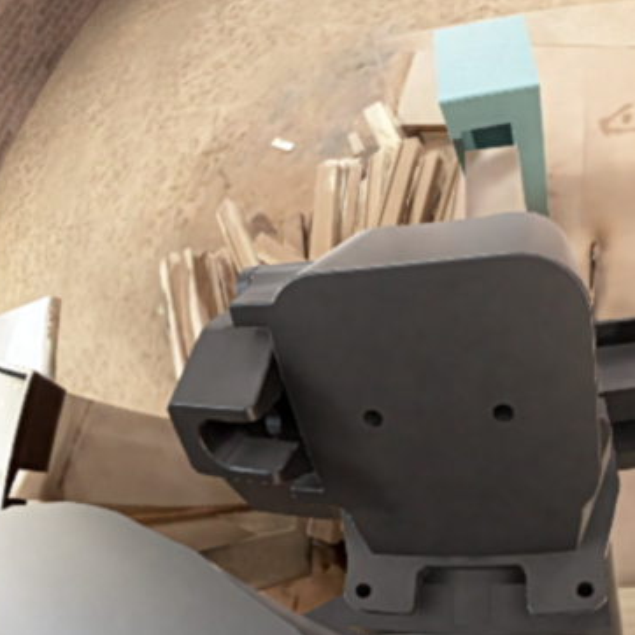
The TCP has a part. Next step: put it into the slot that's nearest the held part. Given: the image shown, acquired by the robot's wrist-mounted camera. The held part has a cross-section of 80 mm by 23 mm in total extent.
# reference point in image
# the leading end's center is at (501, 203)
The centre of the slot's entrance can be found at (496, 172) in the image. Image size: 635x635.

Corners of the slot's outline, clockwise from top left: (460, 131), (511, 122), (524, 204), (485, 211)
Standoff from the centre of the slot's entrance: 22 mm
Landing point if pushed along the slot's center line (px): (496, 167)

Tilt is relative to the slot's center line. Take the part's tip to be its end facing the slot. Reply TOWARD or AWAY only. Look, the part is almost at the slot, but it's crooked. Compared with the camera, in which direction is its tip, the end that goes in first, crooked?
AWAY

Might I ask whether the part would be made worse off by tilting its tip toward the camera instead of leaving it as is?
No

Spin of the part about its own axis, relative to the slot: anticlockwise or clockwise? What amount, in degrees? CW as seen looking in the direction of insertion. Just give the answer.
0.7° clockwise

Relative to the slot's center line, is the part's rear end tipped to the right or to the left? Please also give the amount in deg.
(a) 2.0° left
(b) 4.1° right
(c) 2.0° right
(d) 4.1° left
d

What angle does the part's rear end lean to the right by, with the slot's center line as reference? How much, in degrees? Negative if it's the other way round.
-4.1

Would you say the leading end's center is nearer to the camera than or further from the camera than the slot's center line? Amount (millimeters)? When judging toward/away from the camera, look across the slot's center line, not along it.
5 mm nearer
